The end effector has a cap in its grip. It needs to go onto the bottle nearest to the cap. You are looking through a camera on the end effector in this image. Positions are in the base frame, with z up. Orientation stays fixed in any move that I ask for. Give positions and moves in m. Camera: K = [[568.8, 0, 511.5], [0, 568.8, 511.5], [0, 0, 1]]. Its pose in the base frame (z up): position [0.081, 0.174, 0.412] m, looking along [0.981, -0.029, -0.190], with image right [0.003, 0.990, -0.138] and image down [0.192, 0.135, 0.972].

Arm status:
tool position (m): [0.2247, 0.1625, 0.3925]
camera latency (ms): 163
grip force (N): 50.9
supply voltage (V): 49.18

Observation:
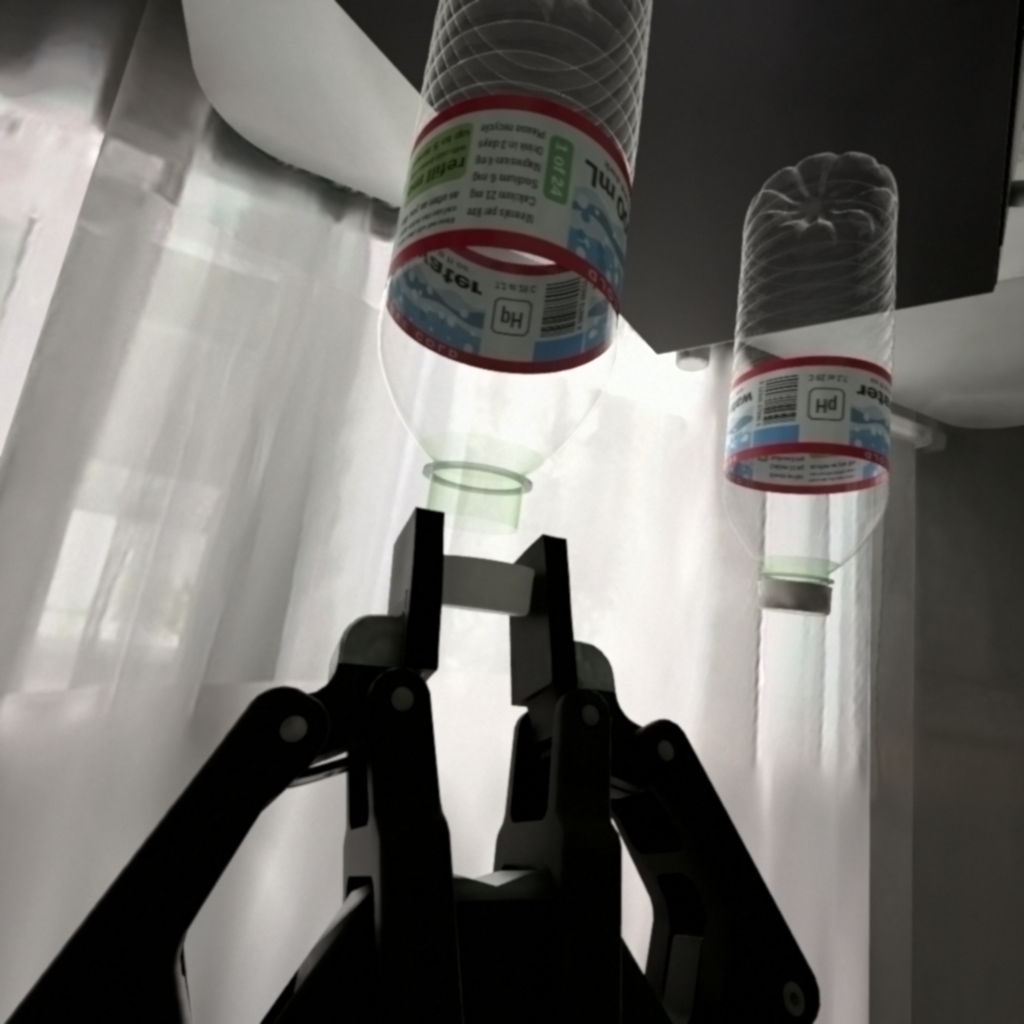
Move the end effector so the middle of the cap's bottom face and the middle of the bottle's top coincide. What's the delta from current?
[-0.0010, -0.0036, -0.0204]
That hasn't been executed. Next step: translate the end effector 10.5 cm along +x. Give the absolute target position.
[0.3297, 0.1625, 0.3925]
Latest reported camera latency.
163 ms
